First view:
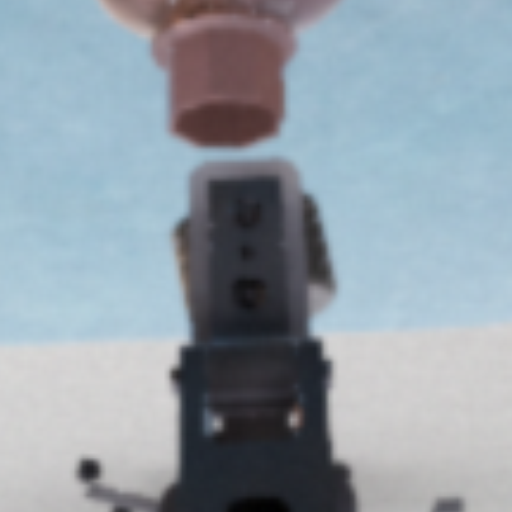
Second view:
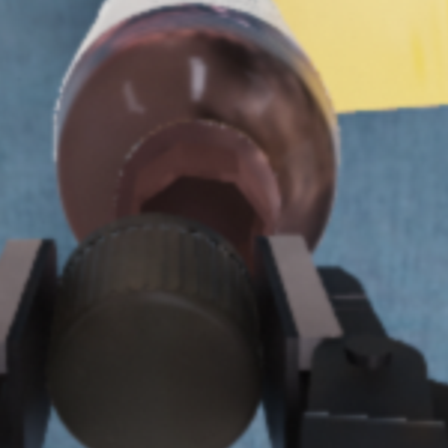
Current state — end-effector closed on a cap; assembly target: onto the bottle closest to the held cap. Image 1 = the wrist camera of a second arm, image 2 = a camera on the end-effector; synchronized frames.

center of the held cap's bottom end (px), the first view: (244, 222)
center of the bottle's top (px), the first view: (225, 124)
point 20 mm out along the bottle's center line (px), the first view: (227, 213)
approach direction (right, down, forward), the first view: [-0.04, -0.84, 0.53]
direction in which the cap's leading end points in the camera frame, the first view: [-0.23, -0.82, 0.52]
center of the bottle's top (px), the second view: (198, 237)
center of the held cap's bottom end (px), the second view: (156, 303)
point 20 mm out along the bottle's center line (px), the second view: (202, 284)
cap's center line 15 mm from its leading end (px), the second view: (155, 366)
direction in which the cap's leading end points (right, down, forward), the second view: [0.01, -0.42, 0.91]
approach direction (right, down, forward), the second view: [0.01, -0.25, 0.97]
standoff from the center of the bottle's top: 0.019 m
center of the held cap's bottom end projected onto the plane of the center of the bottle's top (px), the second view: (158, 257)
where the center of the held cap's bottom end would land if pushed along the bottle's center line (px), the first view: (242, 138)

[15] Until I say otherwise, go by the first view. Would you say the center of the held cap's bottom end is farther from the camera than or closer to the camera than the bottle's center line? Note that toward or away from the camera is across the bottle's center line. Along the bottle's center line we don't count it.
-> farther

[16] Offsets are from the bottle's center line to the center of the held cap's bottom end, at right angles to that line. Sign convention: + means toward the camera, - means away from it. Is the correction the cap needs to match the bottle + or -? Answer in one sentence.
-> The correction is +.

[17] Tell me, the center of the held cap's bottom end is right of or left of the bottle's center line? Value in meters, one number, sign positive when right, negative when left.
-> 0.003

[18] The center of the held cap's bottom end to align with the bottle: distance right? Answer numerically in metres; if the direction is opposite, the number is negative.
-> -0.003

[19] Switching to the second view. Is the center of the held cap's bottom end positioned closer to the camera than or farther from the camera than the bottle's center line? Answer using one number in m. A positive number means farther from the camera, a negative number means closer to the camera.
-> 0.003

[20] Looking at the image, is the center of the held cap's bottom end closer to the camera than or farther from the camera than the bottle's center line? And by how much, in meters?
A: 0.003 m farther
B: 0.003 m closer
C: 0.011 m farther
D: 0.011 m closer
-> A
